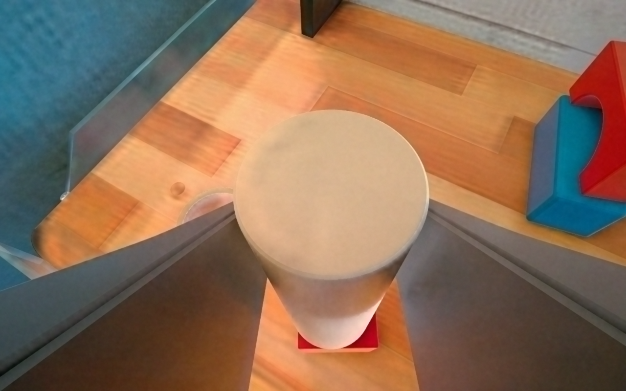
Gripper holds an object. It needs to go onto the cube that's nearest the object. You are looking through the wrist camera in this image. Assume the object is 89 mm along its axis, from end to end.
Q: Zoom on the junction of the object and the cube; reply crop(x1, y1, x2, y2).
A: crop(180, 110, 450, 380)
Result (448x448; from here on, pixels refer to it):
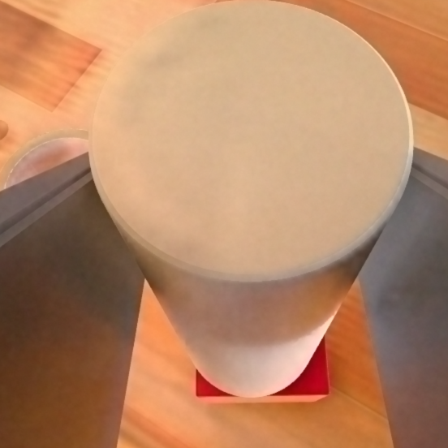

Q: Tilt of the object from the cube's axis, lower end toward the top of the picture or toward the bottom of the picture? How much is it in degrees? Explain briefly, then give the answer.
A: Lower end at (249, 327)
50 mm back along its center line: (249, 256)
If it were straight, that would be at (250, 266)
The difference has a component of 10.0 px toward the top of the picture
At about 6.77 px/mm, that's 10.0 / 6.77 = 1.5 mm
Its rear end leans asin(1.5 / 50) = 2° that way, so its lower end points toward the bottom of the picture
So: 2° down

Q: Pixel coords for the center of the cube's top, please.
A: (260, 327)

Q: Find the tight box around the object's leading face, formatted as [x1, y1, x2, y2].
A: [184, 263, 315, 397]

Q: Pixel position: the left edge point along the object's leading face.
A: (184, 327)

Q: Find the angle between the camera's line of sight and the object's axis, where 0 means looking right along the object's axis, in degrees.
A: 11

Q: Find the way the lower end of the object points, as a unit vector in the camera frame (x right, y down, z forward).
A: [0.04, 0.48, 0.88]

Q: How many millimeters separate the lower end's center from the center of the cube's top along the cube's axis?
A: Can't tell exactly when looking along the axis: roughly 0 to 5 mm. A side view would settle it.

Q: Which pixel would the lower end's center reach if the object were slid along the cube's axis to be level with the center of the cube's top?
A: (249, 328)
